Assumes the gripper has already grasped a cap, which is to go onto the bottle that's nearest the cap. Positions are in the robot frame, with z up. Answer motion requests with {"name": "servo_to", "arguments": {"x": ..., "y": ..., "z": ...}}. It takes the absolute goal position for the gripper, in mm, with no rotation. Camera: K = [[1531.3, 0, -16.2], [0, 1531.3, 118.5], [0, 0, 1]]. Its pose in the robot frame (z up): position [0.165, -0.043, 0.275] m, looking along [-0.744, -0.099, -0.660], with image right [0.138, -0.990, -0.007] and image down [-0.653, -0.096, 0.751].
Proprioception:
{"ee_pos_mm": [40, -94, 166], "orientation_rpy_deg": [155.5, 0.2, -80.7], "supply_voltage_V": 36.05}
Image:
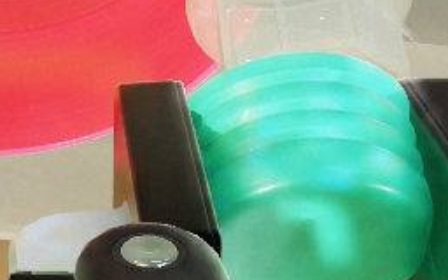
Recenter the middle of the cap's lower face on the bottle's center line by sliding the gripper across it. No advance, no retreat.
{"name": "servo_to", "arguments": {"x": 42, "y": -97, "z": 166}}

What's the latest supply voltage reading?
36.05 V

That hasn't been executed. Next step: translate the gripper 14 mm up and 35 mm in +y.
{"name": "servo_to", "arguments": {"x": 40, "y": -59, "z": 180}}
